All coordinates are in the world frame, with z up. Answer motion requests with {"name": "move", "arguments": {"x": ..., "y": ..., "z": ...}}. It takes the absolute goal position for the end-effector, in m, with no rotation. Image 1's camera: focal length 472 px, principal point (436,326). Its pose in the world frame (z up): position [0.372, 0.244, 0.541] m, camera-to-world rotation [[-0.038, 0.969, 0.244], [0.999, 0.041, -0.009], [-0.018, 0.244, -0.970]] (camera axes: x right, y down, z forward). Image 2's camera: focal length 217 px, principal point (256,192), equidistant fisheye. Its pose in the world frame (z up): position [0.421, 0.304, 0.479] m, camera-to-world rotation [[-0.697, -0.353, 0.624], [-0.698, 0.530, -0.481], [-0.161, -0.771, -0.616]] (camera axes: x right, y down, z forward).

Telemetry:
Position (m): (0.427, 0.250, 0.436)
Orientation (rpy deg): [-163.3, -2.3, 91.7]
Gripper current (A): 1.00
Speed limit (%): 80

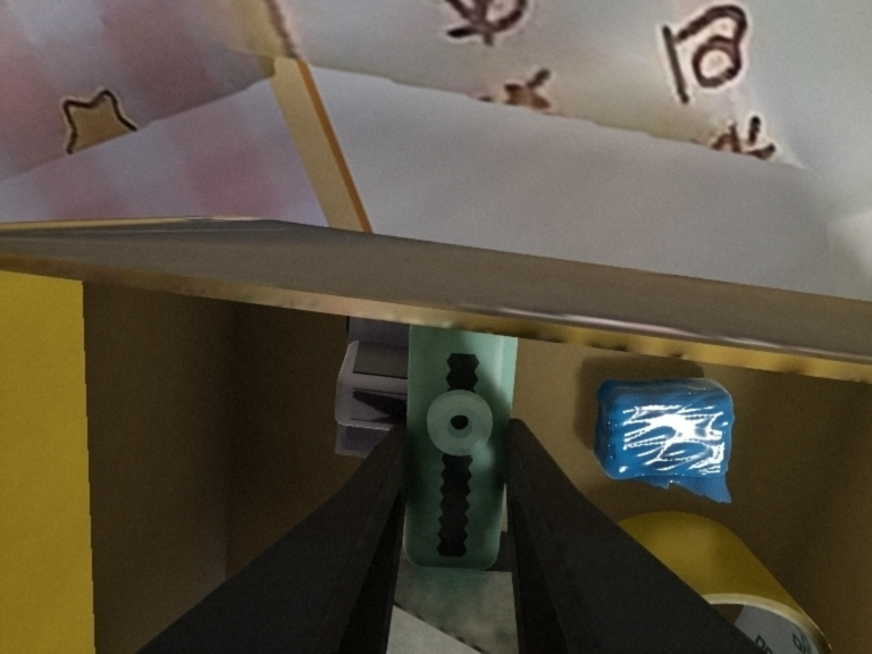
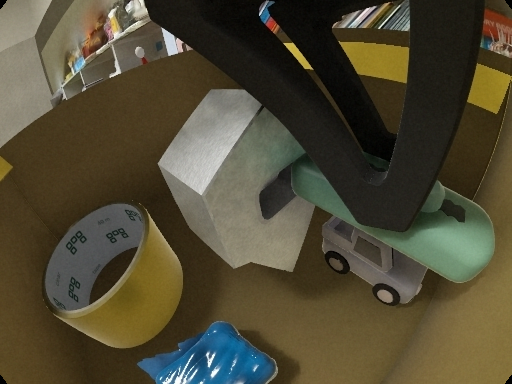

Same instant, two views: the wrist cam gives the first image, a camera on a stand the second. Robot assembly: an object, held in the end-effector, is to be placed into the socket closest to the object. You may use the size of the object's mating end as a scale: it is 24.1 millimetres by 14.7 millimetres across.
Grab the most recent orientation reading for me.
[-163.3, -2.3, 91.7]
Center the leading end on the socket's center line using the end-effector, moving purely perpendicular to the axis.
{"name": "move", "arguments": {"x": 0.427, "y": 0.262, "z": 0.432}}
